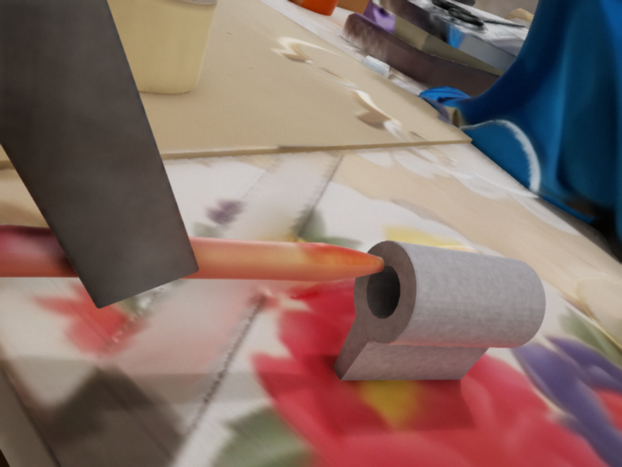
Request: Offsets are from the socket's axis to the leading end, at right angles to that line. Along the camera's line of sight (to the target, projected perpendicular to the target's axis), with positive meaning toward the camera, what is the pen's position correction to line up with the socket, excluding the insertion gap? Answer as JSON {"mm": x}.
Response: {"mm": 1.1}

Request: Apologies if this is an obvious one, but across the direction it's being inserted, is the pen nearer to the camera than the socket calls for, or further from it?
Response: further

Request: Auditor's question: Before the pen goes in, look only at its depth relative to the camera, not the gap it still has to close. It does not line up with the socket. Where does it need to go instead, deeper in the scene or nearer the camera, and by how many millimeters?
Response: Nearer the camera, 1.1 mm

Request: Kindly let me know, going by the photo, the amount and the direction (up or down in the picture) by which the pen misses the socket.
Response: Up, 7.5 mm

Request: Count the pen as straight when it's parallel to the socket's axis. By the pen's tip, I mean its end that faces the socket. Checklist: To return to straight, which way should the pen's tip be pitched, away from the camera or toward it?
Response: The tip should be pitched 2° toward the camera.

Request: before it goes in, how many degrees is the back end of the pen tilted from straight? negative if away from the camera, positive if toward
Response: +2°

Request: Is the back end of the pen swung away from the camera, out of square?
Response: No

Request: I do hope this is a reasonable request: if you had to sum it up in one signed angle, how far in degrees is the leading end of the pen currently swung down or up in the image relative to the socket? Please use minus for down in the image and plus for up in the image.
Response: +4°

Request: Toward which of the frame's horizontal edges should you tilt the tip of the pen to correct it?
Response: Toward the bottom edge

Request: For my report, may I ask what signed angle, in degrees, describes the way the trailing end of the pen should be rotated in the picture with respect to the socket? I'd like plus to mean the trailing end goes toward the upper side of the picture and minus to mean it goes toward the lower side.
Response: +4°
